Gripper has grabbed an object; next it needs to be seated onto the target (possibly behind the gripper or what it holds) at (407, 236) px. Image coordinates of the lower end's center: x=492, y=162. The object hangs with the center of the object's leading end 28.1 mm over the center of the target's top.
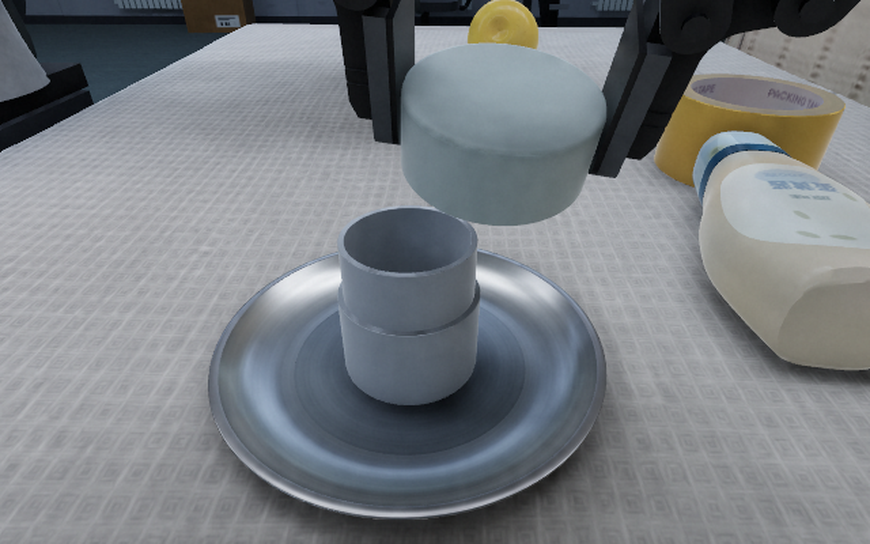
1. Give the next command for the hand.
Tilt the object's rear end 3 degrees left and 15 degrees to the far side, pivoting on its lower end. Shift the object 25 mm left and 6 mm to the far side. Then push it straight on.
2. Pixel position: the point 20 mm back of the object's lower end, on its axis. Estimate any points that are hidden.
x=503, y=98
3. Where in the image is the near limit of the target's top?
x=402, y=276
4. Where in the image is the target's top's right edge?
x=478, y=238
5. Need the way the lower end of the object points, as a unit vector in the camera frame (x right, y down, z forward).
[-0.05, 0.65, 0.76]
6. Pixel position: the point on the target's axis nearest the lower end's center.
x=405, y=153
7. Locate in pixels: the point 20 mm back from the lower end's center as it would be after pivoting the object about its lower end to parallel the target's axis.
x=497, y=89
